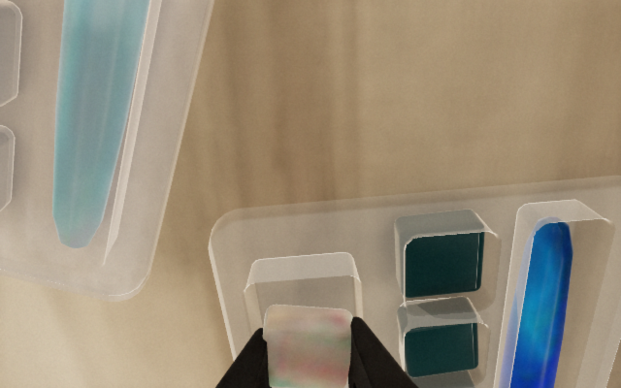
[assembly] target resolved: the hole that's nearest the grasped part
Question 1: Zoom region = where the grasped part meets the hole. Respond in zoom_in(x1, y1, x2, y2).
zoom_in(210, 158, 440, 388)
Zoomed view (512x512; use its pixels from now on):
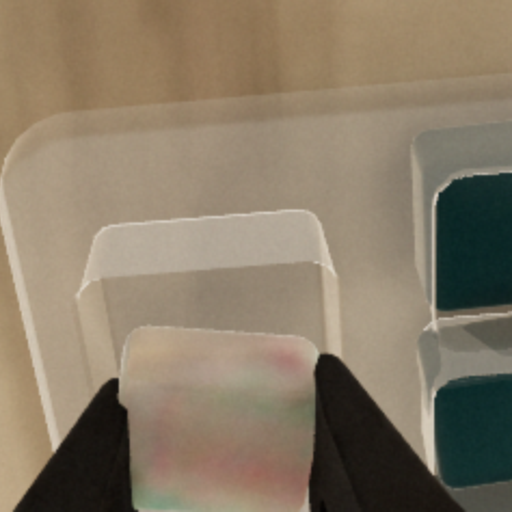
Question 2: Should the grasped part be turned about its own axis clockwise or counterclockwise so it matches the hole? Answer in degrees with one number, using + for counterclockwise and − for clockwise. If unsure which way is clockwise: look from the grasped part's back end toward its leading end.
+10.5
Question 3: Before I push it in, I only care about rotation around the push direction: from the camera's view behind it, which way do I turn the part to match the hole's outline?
Counterclockwise
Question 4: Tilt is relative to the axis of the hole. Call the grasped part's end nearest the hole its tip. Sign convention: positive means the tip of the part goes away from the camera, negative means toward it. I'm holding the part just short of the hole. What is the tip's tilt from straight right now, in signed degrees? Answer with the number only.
2.0
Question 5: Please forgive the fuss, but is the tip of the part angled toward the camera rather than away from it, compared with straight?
No
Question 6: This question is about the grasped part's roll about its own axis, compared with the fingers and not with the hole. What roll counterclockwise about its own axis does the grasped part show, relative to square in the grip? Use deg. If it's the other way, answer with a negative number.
-6.1
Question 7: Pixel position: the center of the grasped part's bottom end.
[215, 389]
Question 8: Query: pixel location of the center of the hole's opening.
[215, 367]
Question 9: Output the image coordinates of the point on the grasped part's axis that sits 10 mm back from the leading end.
[215, 457]
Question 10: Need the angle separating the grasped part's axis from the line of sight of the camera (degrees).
42.0°
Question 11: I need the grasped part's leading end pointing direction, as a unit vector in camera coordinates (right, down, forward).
[-0.01, -0.42, 0.91]
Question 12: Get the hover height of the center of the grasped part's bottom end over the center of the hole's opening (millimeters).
3 mm
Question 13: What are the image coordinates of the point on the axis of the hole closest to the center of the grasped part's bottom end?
[216, 387]
